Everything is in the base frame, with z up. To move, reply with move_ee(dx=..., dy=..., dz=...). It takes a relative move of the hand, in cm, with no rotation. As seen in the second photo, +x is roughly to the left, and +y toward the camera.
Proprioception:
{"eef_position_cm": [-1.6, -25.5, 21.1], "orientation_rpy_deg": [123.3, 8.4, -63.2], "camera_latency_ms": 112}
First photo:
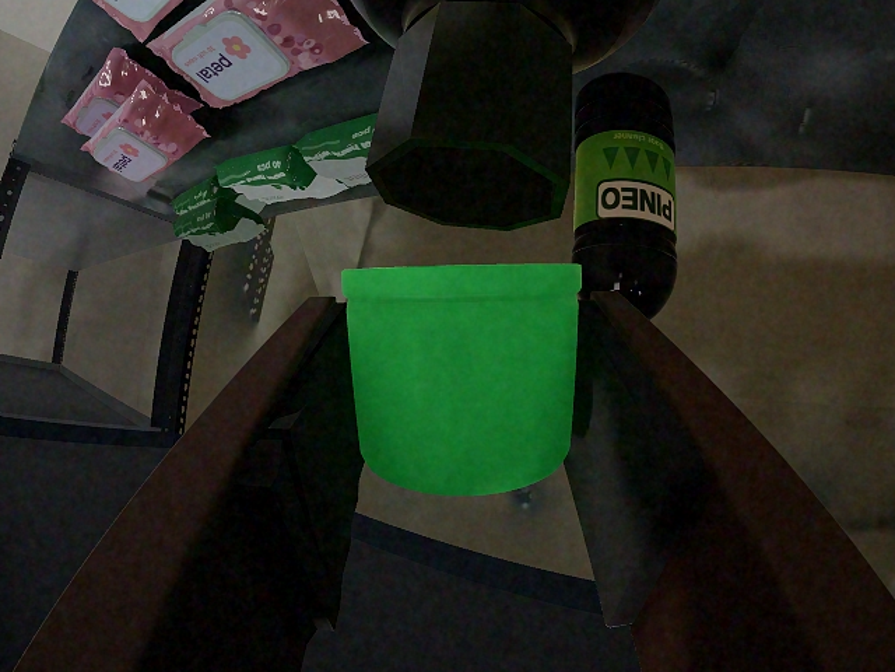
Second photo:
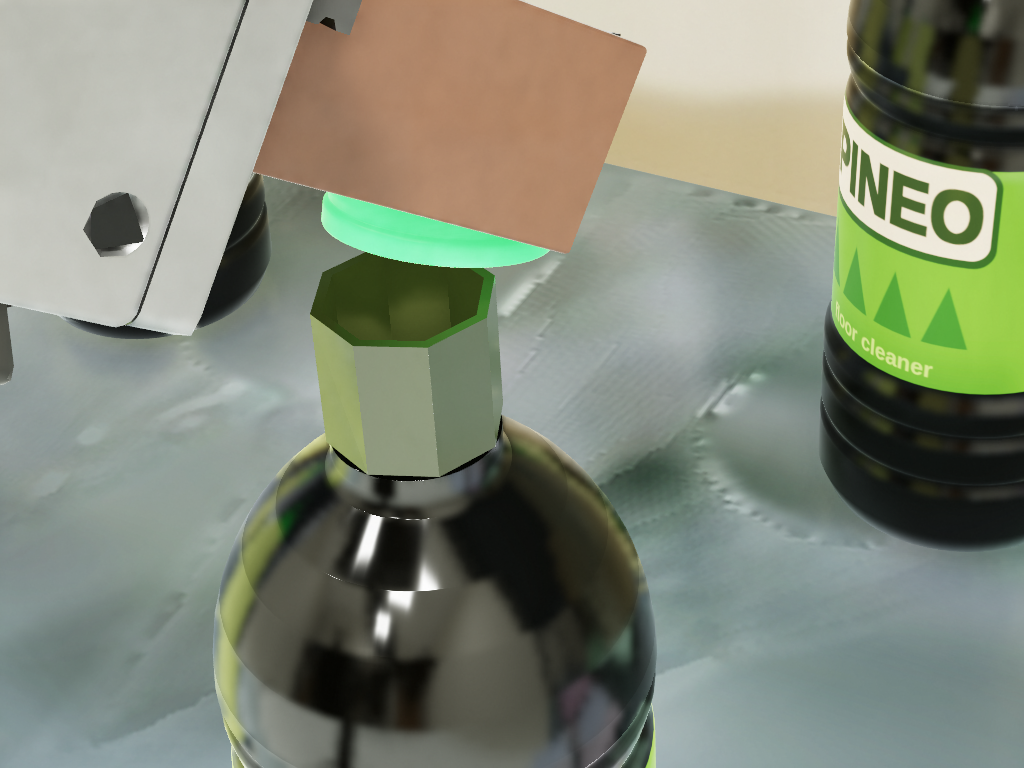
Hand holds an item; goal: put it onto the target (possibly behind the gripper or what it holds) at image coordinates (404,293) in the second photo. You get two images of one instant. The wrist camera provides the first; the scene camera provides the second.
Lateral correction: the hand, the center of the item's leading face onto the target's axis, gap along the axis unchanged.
move_ee(dx=0.5, dy=0.3, dz=0.0)
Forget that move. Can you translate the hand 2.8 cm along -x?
move_ee(dx=-2.8, dy=0.0, dz=0.0)
